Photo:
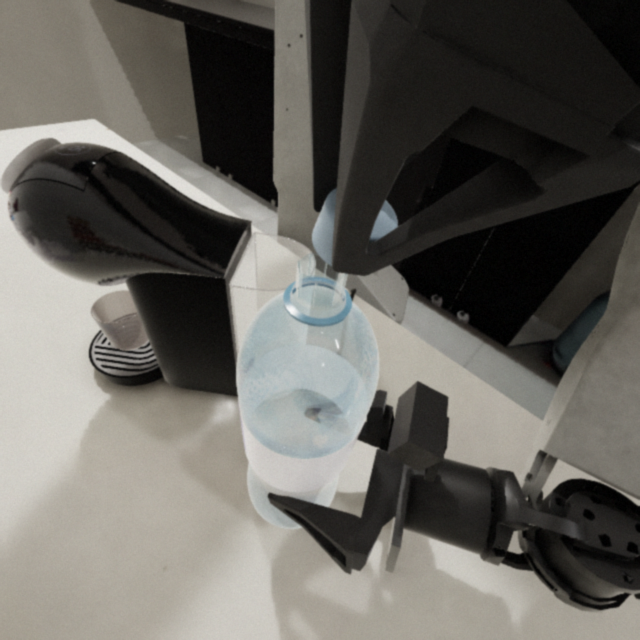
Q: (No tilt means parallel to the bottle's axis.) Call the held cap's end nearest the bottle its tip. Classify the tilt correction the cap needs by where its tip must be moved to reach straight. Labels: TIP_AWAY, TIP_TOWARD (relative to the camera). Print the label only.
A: TIP_TOWARD
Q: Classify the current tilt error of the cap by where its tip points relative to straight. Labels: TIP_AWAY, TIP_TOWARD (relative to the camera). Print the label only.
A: TIP_AWAY
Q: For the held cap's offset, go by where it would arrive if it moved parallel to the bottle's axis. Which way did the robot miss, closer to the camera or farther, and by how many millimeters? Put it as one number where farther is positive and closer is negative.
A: -3.1 mm
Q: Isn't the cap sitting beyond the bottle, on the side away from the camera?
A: No
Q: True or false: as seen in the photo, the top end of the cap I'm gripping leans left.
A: False
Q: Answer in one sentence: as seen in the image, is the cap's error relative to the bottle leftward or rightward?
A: Its error is rightward.
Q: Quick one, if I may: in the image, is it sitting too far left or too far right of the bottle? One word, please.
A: right
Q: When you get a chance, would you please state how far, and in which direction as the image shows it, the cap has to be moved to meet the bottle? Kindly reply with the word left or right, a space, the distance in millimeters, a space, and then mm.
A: left 8.3 mm
